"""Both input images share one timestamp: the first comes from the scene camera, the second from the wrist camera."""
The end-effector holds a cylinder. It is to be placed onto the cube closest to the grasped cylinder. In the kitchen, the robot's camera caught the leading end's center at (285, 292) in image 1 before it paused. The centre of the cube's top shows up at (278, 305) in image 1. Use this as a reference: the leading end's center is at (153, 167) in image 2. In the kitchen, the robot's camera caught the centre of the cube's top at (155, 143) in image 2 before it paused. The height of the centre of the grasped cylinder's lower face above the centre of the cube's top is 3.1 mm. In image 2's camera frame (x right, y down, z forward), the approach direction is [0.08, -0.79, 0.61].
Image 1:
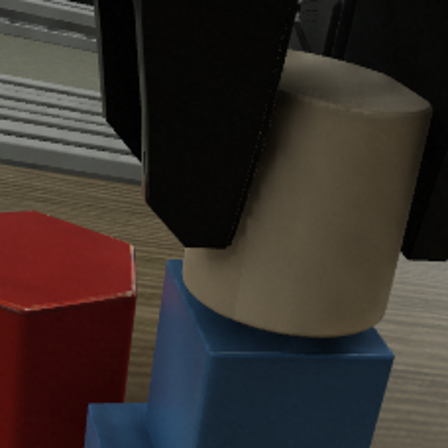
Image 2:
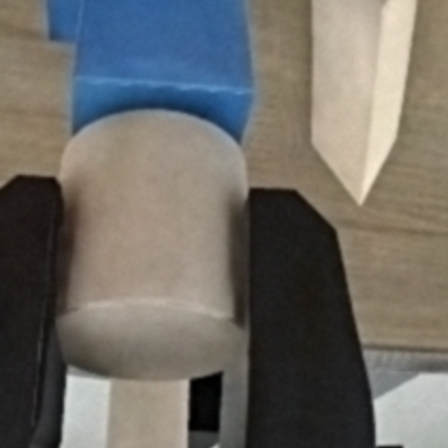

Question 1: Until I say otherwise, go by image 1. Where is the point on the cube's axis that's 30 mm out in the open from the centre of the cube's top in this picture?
(318, 102)

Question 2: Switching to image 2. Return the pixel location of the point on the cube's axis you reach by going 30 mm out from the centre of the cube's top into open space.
(149, 320)

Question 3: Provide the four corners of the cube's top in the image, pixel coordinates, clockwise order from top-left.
(69, 77), (258, 92), (224, 197), (70, 186)

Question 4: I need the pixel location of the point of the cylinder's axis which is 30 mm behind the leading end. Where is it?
(146, 343)

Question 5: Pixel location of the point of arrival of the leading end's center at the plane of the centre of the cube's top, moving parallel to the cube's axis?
(154, 151)

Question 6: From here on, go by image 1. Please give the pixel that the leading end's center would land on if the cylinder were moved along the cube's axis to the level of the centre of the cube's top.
(282, 311)

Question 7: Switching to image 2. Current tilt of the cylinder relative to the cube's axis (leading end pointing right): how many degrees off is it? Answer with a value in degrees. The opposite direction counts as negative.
0

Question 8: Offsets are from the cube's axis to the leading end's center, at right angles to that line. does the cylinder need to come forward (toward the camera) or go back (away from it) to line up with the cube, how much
forward, 2 mm

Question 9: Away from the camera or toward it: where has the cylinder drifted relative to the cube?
Away from it

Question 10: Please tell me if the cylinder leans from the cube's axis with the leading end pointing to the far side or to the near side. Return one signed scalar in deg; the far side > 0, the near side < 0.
2

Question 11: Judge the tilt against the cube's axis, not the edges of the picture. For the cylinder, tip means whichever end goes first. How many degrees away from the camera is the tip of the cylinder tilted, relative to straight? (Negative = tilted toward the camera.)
2°

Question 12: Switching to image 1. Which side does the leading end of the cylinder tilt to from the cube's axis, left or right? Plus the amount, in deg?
Right, 1°

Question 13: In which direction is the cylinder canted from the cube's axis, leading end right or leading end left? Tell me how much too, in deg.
Right, 1°
